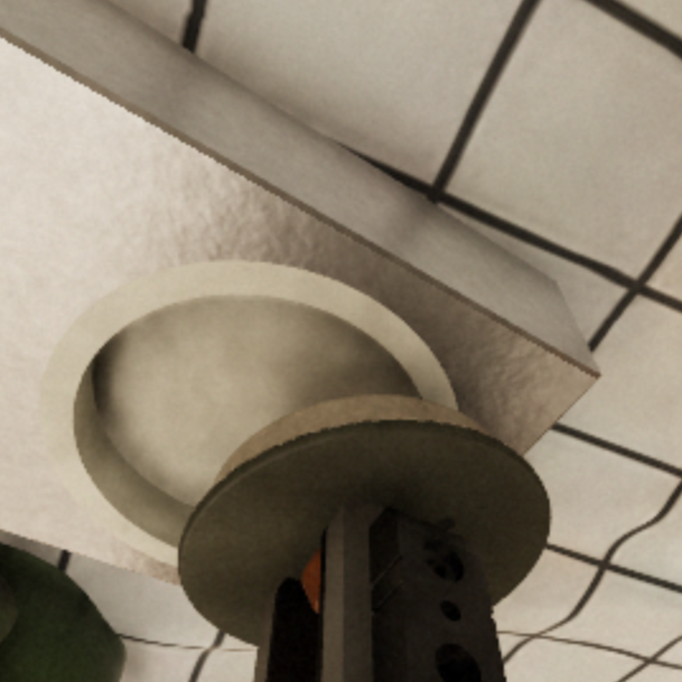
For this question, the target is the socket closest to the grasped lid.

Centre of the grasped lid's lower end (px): [360, 504]
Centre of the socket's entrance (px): [257, 452]
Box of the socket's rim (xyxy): [72, 294, 430, 566]
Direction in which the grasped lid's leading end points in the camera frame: [-0.17, -0.72, 0.67]
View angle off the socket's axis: 41 deg
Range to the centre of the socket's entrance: 12.7 cm
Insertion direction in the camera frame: [-0.05, -0.67, 0.74]
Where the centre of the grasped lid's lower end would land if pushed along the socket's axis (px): [359, 471]
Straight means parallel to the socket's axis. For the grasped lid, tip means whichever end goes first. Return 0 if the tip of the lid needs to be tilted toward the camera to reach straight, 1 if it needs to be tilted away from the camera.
1
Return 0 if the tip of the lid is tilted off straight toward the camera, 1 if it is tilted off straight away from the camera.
0
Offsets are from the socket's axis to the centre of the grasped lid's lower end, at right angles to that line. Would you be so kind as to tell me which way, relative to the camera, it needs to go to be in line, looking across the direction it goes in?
Toward the camera
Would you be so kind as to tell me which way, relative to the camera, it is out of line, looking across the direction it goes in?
Away from the camera
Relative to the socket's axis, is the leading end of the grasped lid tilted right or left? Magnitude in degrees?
Left, 7 deg
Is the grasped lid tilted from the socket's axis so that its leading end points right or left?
Left
